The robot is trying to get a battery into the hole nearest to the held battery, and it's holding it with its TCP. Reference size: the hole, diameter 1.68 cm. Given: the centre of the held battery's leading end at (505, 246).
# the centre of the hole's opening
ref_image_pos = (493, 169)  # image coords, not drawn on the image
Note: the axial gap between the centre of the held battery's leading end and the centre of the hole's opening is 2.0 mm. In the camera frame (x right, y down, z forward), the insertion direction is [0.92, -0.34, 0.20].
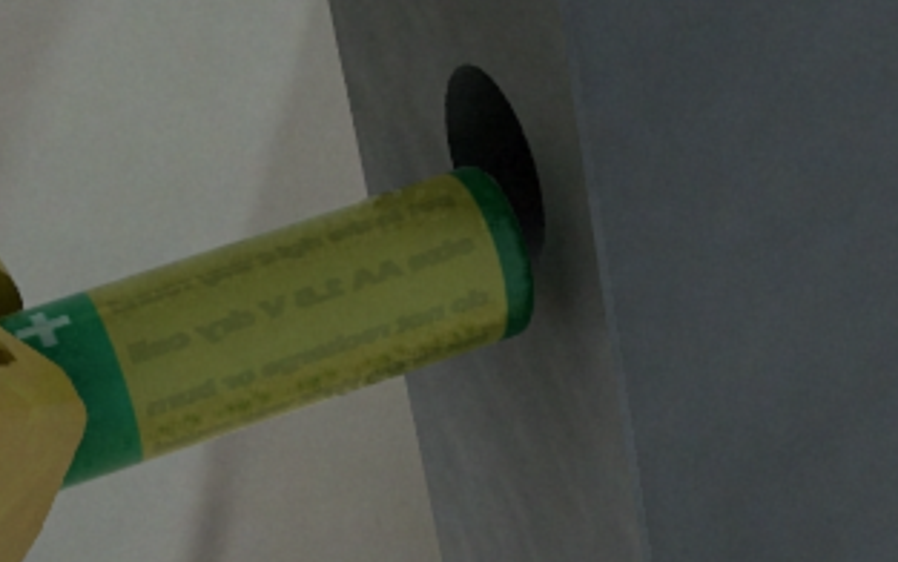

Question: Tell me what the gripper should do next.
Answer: Move the battery 0.59 cm toward the top of the picture and 0.27 cm to the far side. Then slide it straight in.
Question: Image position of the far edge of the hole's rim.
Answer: (457, 183)
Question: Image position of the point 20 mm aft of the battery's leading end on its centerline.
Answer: (264, 326)
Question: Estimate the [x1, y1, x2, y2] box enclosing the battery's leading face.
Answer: [467, 161, 544, 329]
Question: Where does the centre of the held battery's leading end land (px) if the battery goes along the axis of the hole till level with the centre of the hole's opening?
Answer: (528, 238)
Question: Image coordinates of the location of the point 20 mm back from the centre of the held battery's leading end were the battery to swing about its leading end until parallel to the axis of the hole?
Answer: (267, 329)
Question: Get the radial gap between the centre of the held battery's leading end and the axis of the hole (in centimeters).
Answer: 0.65 cm
